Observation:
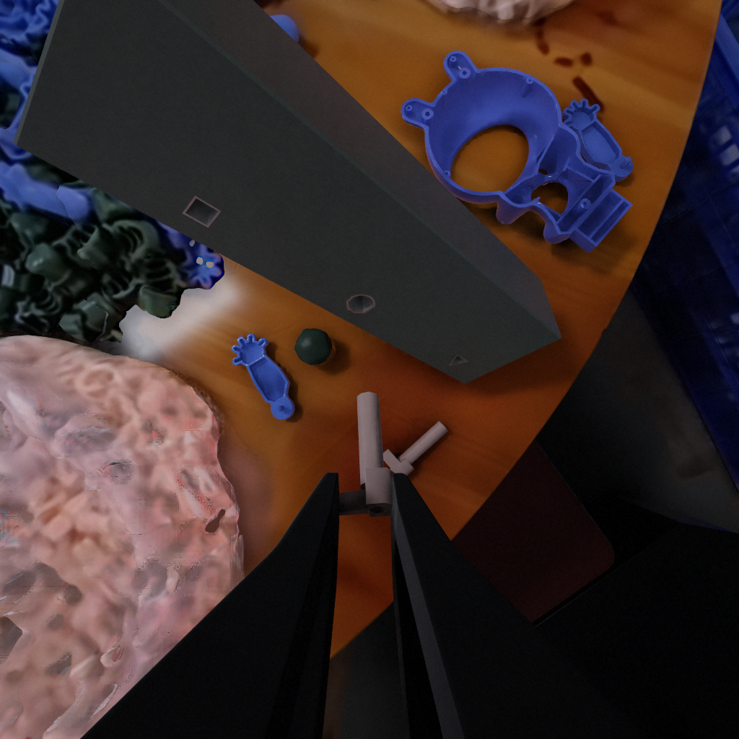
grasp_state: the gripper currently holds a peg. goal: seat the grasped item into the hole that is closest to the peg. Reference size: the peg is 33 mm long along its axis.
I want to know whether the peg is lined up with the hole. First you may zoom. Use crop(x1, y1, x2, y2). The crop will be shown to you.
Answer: crop(220, 250, 520, 550)
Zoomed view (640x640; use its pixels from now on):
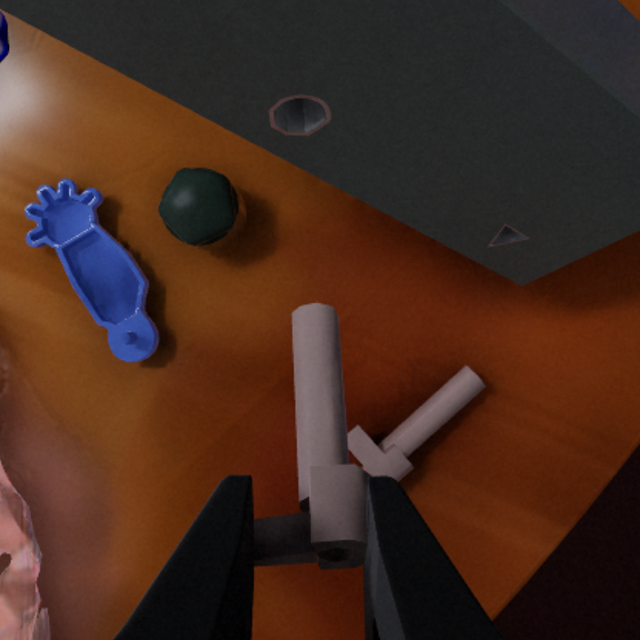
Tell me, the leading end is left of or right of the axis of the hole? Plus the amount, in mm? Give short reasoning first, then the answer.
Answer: Leading end at [314, 316], hole at [299, 116]
Gap along the axis ≈ 32.5 mm
Pushed straight in, it lands at [300, 127]
Its miss has a component of 0.6 px right
Scale that way ≈ 6.63 px/mm
Offset = 0.6 / 6.63 = 0.1 mm
Final answer: right, 0.1 mm
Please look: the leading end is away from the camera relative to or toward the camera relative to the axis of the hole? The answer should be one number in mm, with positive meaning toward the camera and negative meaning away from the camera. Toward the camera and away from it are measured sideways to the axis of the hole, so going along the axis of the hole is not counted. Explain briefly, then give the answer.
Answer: Leading end at [314, 316], hole at [299, 116]
Gap along the axis ≈ 32.5 mm
Pushed straight in, it lands at [300, 127]
Its miss has a component of 11.4 px away from the camera
Scale that way ≈ 4.25 px/mm
Offset = 11.4 / 4.25 = 2.7 mm
Final answer: -2.7
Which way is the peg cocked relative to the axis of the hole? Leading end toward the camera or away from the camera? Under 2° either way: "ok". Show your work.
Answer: If it were straight, the peg would be seen about 62° from end-on
It's seen about 56° from end-on
Its tail end leans 62 - 56 = 6° toward the camera, so its leading end points away from the camera
Final answer: away
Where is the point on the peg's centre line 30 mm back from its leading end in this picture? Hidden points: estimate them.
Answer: [326, 534]
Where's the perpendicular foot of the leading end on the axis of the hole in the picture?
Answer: [313, 307]
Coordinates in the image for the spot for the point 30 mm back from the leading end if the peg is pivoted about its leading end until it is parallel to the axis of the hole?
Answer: [331, 542]
